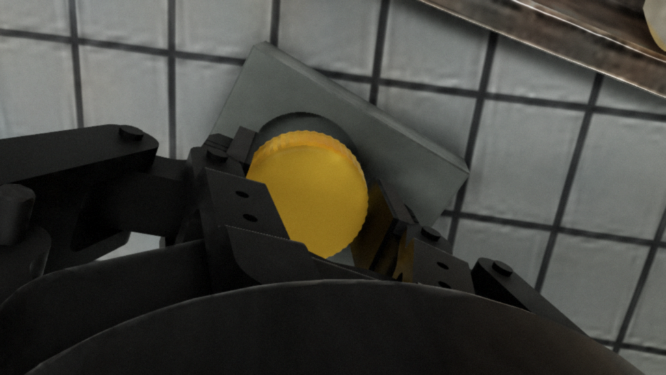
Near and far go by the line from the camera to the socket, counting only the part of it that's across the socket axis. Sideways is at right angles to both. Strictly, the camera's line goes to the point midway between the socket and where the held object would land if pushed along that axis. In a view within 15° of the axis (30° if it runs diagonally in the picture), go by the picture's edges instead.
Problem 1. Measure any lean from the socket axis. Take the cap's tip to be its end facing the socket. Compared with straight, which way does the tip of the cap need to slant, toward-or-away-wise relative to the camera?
Toward the camera

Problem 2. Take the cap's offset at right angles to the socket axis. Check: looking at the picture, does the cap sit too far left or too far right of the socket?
Too far right

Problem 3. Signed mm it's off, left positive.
-3 mm

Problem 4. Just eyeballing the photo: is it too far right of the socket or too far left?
It's too far right.

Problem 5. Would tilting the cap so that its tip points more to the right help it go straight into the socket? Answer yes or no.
yes

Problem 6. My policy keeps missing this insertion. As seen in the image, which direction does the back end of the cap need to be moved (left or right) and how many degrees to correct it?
Left, 9 degrees
